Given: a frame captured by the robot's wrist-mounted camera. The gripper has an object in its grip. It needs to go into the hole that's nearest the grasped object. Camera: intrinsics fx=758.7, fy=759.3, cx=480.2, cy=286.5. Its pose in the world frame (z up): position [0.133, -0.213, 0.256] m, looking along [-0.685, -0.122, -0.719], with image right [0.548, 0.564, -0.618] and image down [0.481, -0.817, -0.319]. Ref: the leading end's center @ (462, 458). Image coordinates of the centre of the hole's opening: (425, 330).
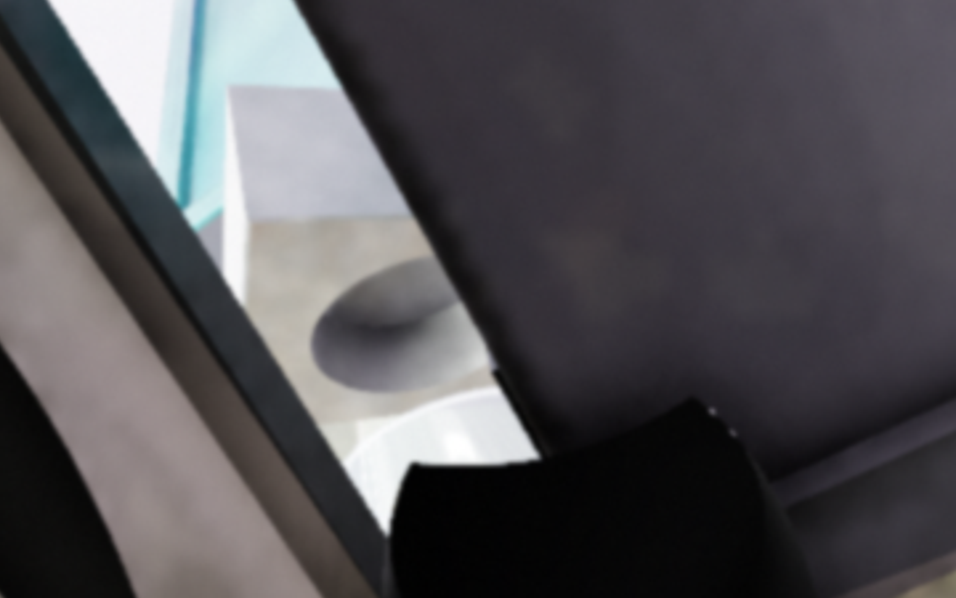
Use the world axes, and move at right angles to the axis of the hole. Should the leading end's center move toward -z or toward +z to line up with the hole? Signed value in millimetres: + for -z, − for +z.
7.3
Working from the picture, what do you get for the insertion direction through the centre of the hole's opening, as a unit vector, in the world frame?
[-0.92, 0.39, 0.00]
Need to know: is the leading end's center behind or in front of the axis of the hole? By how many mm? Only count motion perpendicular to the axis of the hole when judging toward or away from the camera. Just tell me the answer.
8.7 mm in front
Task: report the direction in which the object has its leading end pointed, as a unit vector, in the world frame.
[-0.93, 0.38, -0.02]
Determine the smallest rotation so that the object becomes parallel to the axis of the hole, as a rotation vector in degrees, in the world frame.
[0, 1, -1]
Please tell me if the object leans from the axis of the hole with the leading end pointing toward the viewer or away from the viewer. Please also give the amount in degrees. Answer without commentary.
1° away
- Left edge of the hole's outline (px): (315, 363)
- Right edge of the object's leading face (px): (582, 419)
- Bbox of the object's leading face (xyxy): [334, 384, 582, 518]
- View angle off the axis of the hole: 56°
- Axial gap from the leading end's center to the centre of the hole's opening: 30.0 mm
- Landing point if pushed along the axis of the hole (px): (416, 303)
